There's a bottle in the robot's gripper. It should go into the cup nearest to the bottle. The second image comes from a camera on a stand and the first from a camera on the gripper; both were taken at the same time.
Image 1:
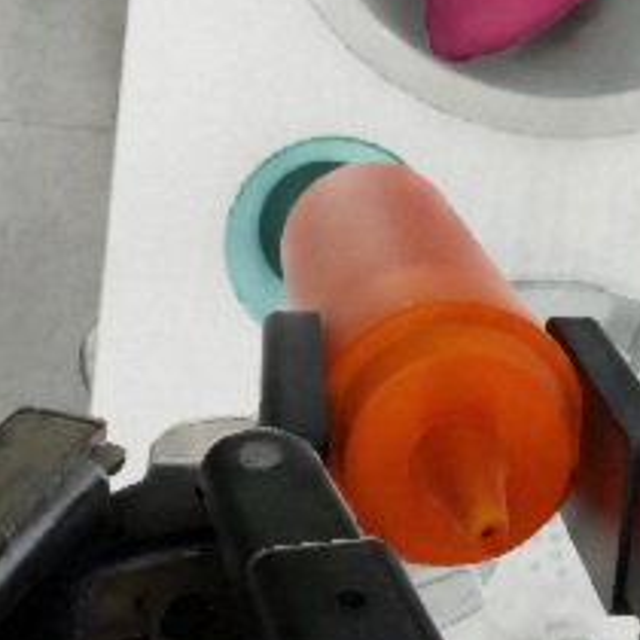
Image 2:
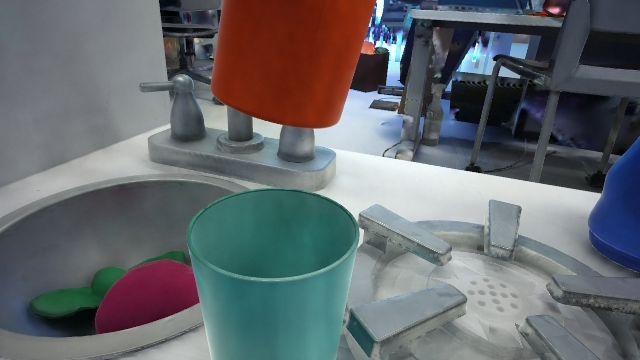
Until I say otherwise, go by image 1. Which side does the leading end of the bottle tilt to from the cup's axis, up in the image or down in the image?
Up

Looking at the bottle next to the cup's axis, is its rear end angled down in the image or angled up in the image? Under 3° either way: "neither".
Down

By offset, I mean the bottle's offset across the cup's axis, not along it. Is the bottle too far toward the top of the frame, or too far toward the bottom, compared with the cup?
Too far toward the top

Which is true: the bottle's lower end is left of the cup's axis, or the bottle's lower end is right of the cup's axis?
Right

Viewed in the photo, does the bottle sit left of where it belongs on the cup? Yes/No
No

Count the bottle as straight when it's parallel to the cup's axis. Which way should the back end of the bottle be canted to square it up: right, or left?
It should be canted left.

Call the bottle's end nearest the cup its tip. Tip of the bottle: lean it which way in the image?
Right
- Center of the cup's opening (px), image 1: (333, 246)
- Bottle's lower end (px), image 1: (370, 247)
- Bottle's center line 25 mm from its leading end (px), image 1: (387, 288)
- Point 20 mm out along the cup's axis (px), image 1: (335, 253)
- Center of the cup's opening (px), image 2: (275, 224)
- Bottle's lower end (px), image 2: (276, 105)
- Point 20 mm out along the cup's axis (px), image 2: (275, 158)
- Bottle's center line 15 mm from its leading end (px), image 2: (289, 46)
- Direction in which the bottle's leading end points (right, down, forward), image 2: [-0.26, 0.88, 0.40]
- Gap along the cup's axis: 32.2 mm
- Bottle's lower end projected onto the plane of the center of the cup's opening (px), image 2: (276, 213)
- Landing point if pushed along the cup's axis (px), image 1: (362, 237)

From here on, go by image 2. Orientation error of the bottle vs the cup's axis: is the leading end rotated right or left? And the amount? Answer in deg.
Left, 12°

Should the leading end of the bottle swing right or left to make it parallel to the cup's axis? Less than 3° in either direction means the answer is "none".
Right

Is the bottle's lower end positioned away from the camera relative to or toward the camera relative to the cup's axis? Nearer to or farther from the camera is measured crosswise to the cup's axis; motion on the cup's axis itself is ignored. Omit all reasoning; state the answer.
Away

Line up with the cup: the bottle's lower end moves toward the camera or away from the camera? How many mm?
Toward, 6.4 mm
